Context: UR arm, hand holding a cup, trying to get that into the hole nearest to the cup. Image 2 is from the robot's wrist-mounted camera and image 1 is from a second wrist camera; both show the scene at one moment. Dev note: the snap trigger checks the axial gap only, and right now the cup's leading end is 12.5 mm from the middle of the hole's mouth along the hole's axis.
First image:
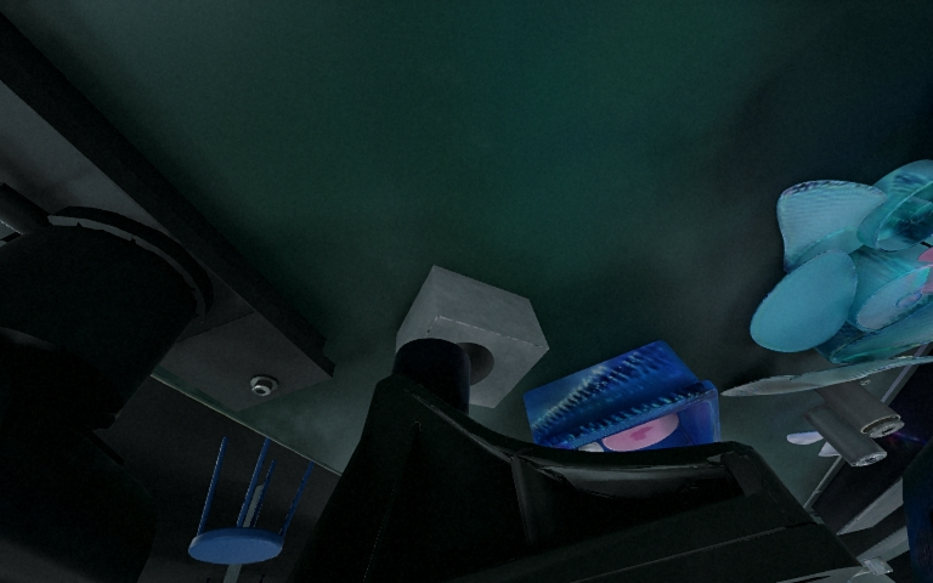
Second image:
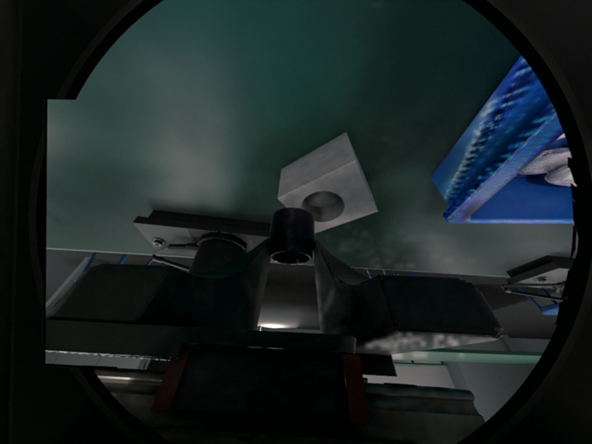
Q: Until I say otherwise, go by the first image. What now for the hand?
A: Tilt the cup's back end 9° right and 4° towards the camera, pivoting on its leading end. Move the cup 14.1 mm right and 22.6 mm away from the camera. Then slide it straight in.
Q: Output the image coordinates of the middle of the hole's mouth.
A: [460, 366]
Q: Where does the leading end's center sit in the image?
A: [432, 361]
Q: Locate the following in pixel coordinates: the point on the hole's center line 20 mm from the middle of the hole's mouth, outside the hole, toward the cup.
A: [464, 397]
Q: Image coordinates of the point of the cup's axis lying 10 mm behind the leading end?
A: [430, 378]
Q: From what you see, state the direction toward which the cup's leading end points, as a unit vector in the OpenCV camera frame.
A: [0.04, -0.68, 0.73]
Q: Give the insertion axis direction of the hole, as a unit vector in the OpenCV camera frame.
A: [-0.12, -0.62, 0.78]
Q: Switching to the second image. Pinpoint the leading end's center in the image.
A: [293, 219]
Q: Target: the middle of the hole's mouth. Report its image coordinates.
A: [322, 208]
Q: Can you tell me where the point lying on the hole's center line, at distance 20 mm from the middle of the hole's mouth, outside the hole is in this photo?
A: [324, 224]
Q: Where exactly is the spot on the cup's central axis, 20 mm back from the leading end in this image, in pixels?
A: [292, 239]
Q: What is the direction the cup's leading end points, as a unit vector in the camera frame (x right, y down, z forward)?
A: [0.03, -0.87, 0.50]
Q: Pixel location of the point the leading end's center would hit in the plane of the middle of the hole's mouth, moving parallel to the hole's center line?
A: [293, 208]
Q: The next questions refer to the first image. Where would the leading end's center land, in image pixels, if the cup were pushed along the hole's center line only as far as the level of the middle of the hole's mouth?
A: [432, 342]
